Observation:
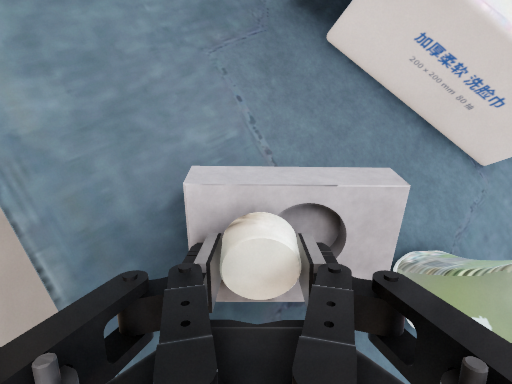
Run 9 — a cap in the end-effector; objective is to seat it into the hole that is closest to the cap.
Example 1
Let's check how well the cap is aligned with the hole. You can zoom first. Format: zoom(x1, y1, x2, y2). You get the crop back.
zoom(100, 10, 410, 320)
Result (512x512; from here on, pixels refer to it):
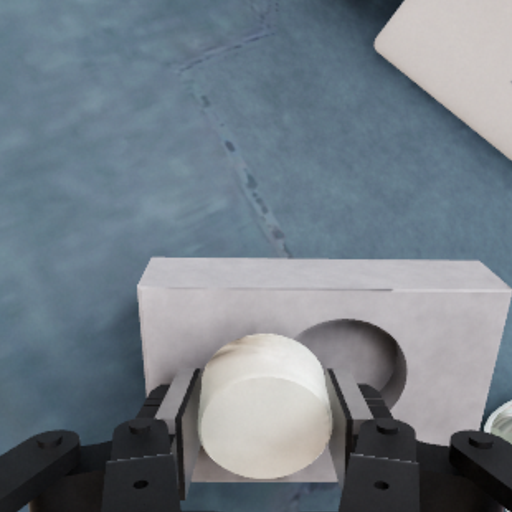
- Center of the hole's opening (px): [340, 378]
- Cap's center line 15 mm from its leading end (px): [264, 418]
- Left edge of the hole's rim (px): [274, 388]
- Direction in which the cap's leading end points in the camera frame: [-0.02, -0.44, 0.90]
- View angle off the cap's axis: 35.6 degrees
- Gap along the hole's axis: 3 mm
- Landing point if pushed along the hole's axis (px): [263, 382]
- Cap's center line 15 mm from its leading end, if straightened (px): [264, 417]
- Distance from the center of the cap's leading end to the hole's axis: 24 mm
